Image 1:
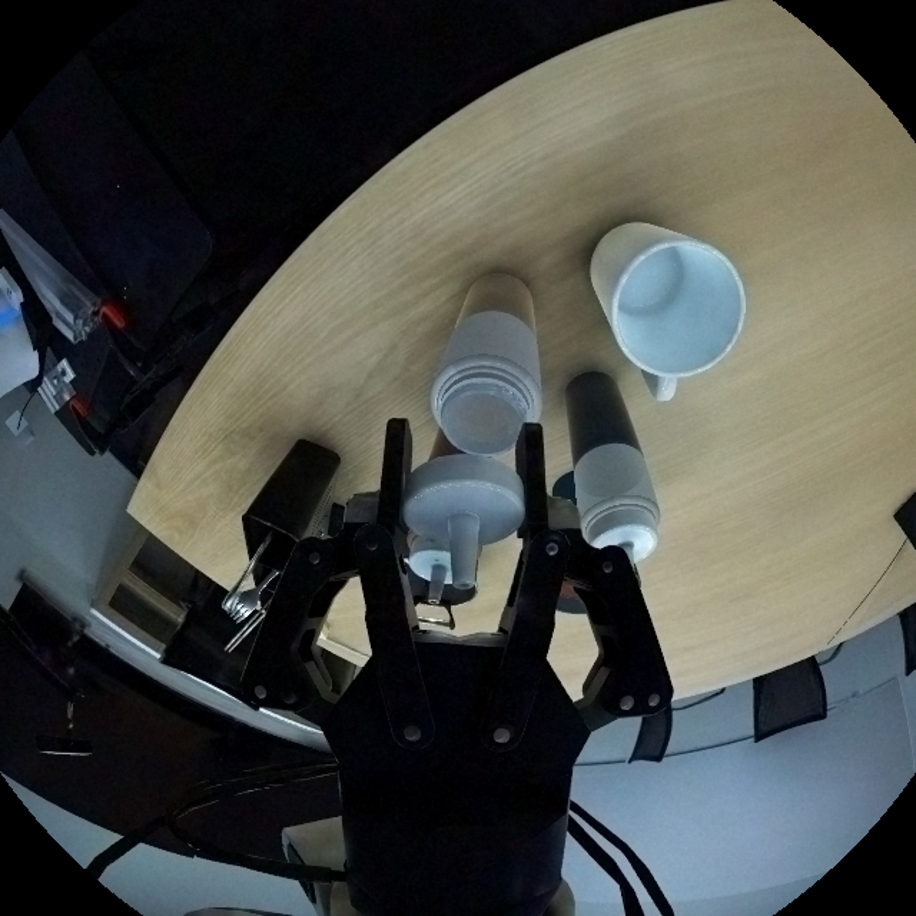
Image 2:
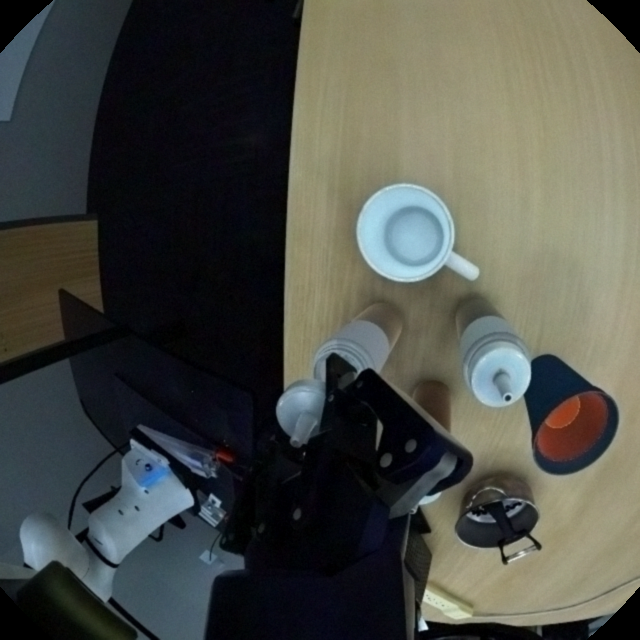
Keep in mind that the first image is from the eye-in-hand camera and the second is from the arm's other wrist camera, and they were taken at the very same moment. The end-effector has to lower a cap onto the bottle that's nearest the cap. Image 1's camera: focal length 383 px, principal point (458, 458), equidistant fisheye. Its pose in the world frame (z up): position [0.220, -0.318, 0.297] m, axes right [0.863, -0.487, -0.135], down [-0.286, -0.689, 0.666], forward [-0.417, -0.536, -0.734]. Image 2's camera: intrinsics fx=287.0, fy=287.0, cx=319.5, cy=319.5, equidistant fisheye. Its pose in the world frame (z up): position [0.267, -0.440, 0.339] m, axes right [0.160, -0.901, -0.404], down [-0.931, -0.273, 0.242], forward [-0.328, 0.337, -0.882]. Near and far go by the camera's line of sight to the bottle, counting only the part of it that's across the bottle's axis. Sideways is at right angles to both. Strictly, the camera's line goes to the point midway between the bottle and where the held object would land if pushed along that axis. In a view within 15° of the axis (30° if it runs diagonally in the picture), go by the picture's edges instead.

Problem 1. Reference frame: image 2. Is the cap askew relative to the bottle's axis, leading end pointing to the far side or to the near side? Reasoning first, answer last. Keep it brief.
If it were straight, the cap would be seen about 41° from end-on
It's seen about 35° from end-on
Its back end leans 41 - 35 = 6° to the near side, so its leading end points to the far side
Final answer: Far side
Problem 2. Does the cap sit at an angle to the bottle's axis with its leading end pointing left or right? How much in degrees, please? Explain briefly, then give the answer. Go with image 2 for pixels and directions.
Leading end at (313, 408)
30 mm back along its center line: (297, 438)
If it were straight, that would be at (288, 437)
The difference has a component of 7.4 px right
At about 1.99 px/mm, that's 7.4 / 1.99 = 3.7 mm
Its back end leans asin(3.7 / 30) = 7° that way, so its leading end points left
Final answer: Left, 7 degrees
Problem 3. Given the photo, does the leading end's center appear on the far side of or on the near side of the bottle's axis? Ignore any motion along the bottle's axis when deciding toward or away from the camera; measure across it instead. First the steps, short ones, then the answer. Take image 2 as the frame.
Image 2: leading end at (313, 408), bottle at (335, 378)
Image 1: leading end at (463, 492), bottle at (482, 425)
Let g be the gap along the axis, d the offset away from image 2's camera, and s the offset to the right in image 2
s ≈ 1.9 mm
In image 2 it looks 22.1 mm out along the axis: 0.55 g + 0.84 d - 0.01 s = 22.1
In image 1 it looks -3.1 mm across the axis (right is positive): -0.99 d + 0.17 s = -3.1
Solving: g = 34.9 mm, d = 3.5 mm
Final answer: Far side
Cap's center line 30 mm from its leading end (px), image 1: (463, 574)
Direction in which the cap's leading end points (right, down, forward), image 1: [0.01, -0.75, 0.66]
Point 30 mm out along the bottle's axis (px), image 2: (317, 399)
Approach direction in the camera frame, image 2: [0.40, -0.24, 0.88]
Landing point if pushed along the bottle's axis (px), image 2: (335, 383)
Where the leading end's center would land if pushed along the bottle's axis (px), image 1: (474, 429)
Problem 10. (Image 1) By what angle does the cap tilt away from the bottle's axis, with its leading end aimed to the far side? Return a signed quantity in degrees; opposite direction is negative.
-6
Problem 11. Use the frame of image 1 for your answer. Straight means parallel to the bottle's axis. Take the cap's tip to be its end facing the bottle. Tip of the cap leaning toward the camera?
Yes
